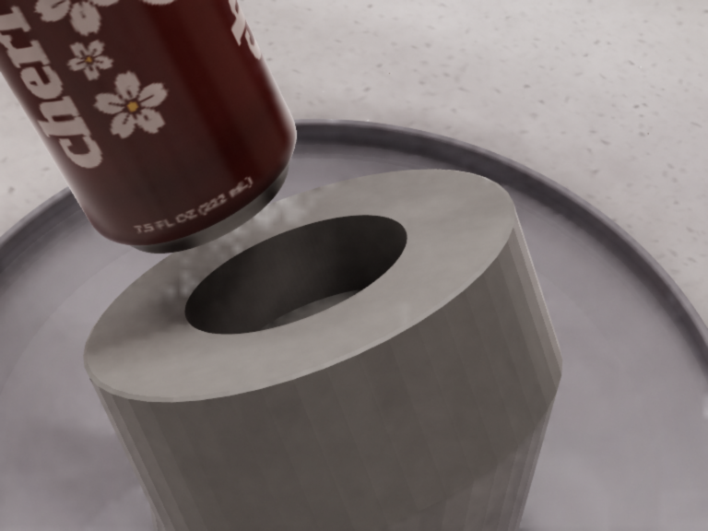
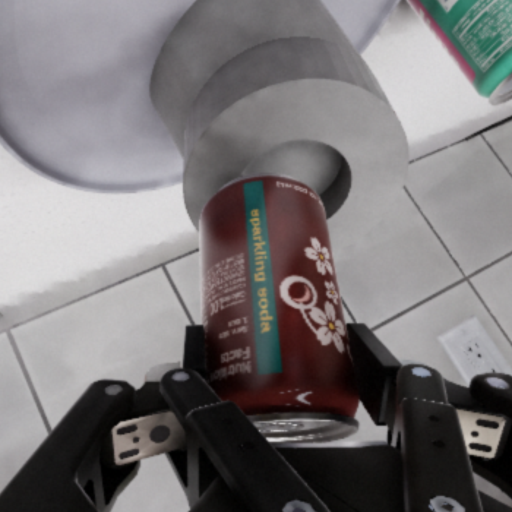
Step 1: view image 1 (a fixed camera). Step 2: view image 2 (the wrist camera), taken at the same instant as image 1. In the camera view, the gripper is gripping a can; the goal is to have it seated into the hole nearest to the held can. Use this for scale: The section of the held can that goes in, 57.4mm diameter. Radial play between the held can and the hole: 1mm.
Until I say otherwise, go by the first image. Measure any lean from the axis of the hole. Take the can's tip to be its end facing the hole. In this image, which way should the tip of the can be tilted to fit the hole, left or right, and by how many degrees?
Left, 5.1 degrees

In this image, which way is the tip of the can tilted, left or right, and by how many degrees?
Right, 5.1 degrees

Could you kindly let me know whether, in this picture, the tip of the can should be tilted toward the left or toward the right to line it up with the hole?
The tip should be tilted toward the left.

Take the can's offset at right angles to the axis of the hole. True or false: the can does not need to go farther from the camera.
True

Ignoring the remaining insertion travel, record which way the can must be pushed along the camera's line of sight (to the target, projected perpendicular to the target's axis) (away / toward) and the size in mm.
Toward, 17 mm

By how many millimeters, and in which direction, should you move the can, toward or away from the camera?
17 mm toward the camera

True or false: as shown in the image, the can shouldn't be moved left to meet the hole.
True

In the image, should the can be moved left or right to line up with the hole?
Right

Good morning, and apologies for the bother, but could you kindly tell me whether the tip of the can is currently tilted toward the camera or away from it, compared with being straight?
Away

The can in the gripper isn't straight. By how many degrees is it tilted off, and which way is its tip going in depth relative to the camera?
9.3°, tip away from the camera

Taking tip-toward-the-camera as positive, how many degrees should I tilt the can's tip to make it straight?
9.3 degrees
